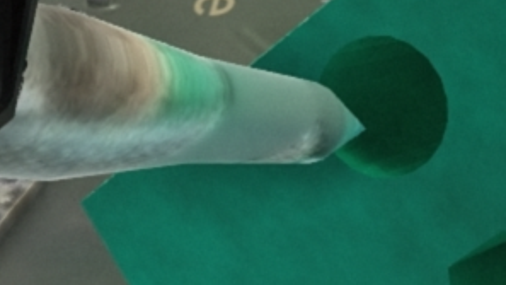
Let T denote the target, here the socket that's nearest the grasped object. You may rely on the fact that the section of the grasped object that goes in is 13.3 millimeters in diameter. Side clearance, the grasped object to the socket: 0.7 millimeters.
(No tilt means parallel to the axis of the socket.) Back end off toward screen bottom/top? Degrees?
Toward screen top, 13°
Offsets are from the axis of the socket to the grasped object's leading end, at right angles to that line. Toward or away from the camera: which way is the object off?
Away from the camera
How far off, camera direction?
0.8 mm too far from the camera.
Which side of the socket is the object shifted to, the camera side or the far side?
The far side, 0.8 mm.
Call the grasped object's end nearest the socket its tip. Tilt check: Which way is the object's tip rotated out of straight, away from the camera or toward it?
The tip is rotated 8° toward the camera.
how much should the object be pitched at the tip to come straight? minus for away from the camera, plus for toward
-8°
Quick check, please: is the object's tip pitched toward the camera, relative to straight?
Yes
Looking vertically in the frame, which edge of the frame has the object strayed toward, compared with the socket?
The bottom edge
